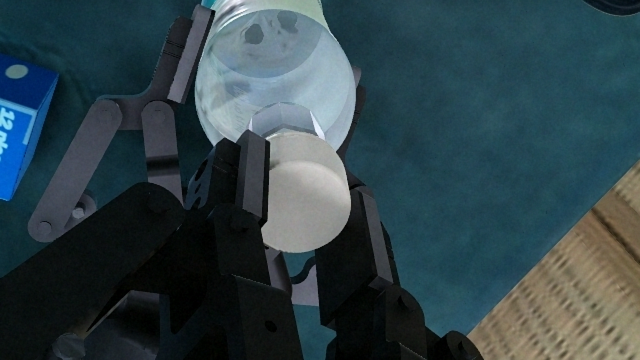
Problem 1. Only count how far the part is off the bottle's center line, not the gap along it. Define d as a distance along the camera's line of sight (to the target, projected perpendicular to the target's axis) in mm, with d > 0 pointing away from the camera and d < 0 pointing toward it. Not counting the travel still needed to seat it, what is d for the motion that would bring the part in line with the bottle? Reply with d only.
-3.2
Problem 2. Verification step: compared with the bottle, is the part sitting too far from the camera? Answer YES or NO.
YES
